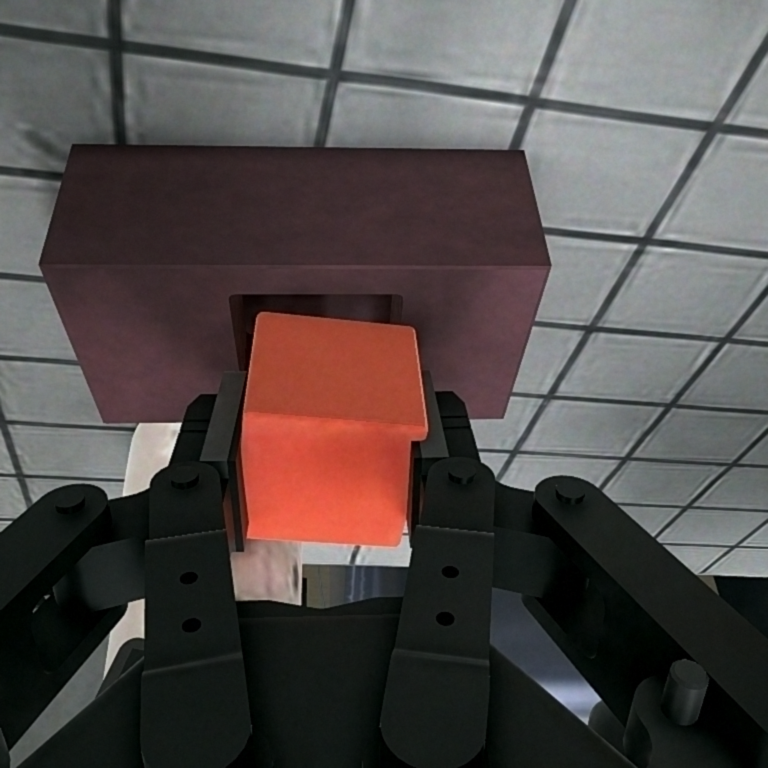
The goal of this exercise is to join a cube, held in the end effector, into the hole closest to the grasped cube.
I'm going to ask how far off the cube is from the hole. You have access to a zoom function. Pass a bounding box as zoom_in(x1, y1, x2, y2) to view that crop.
zoom_in(110, 180, 510, 580)
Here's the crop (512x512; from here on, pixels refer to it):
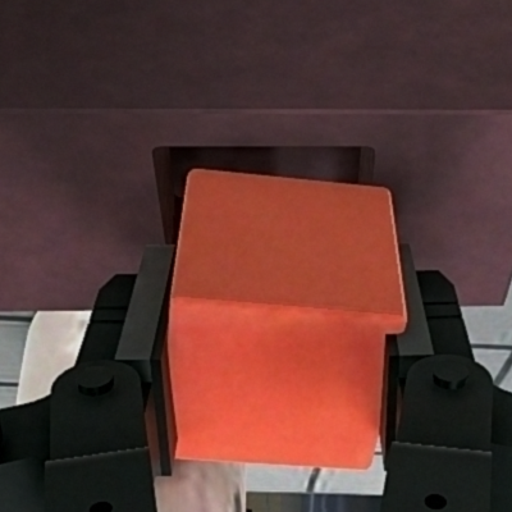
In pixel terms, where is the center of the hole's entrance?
[265, 216]
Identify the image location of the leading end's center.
[280, 255]
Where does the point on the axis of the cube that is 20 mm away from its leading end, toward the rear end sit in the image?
[279, 329]
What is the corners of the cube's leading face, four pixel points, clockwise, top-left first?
[188, 164], [391, 185], [360, 334], [178, 320]
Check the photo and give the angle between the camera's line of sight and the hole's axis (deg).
51.5
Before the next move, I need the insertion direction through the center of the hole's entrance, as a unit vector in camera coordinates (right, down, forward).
[-0.05, -0.81, 0.59]
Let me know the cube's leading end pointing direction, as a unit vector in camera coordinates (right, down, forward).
[-0.05, -0.62, 0.78]
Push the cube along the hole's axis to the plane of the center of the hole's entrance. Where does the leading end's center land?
[279, 214]
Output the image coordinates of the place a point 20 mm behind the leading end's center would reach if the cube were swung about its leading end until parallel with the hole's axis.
[281, 349]
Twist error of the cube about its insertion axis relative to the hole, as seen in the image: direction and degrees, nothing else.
clockwise 6.2°
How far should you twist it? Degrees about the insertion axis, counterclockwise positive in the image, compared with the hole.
+6.2
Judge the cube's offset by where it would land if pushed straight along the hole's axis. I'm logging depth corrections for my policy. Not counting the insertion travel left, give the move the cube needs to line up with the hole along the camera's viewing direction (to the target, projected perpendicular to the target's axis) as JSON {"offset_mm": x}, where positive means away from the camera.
{"offset_mm": 1}
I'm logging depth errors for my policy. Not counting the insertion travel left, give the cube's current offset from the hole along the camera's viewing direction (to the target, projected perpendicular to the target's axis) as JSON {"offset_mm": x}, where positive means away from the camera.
{"offset_mm": -1}
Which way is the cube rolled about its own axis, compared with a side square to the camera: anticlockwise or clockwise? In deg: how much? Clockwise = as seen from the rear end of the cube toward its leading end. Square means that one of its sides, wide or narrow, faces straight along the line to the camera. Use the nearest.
5.6 degrees clockwise
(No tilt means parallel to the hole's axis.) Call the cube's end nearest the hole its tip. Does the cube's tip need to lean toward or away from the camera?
It needs to lean toward the camera.
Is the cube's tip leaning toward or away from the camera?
It's leaning away from the camera.
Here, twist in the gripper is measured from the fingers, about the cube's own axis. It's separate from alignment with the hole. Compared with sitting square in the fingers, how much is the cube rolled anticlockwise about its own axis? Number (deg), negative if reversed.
-7.3
